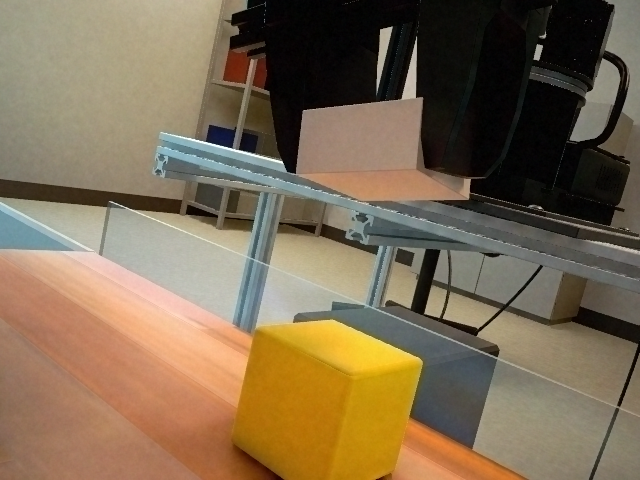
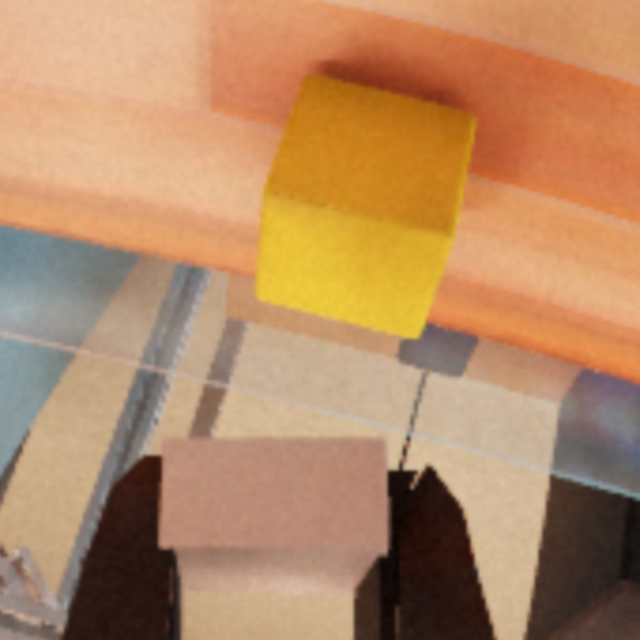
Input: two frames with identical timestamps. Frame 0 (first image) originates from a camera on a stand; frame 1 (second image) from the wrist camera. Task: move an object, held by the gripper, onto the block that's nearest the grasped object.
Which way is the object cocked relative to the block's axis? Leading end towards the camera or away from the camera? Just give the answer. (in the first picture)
towards
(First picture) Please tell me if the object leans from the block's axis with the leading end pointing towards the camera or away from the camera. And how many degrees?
towards, 13 degrees
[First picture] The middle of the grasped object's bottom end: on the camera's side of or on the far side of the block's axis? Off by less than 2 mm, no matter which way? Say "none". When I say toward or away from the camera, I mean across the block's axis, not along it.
none
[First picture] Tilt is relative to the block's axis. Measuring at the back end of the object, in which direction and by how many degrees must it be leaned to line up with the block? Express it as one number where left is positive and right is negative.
-8°
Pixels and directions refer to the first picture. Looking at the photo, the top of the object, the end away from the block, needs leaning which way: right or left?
right
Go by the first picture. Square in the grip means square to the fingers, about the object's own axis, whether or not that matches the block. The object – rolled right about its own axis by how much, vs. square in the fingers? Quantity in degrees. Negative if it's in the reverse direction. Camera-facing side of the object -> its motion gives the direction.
6
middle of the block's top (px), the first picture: (340, 342)
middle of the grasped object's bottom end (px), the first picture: (384, 187)
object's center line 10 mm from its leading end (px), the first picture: (388, 144)
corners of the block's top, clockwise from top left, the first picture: (252, 324), (332, 317), (426, 359), (352, 375)
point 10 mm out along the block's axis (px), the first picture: (350, 301)
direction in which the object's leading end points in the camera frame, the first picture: [-0.11, 0.99, -0.11]
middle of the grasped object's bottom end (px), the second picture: (278, 472)
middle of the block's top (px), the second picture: (346, 272)
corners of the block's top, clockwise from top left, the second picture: (260, 190), (455, 239), (418, 344), (252, 302)
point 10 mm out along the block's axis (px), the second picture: (332, 321)
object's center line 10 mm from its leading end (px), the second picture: (277, 541)
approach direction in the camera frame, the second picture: [0.26, -0.89, 0.36]
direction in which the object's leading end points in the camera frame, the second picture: [0.02, -0.96, 0.27]
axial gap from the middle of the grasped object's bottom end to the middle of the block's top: 37.3 mm
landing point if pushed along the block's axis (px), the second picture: (335, 269)
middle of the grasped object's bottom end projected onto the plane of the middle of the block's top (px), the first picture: (346, 345)
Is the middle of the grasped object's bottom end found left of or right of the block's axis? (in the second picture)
left
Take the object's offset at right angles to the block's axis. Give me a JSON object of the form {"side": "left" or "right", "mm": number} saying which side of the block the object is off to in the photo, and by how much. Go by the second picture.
{"side": "left", "mm": 1.7}
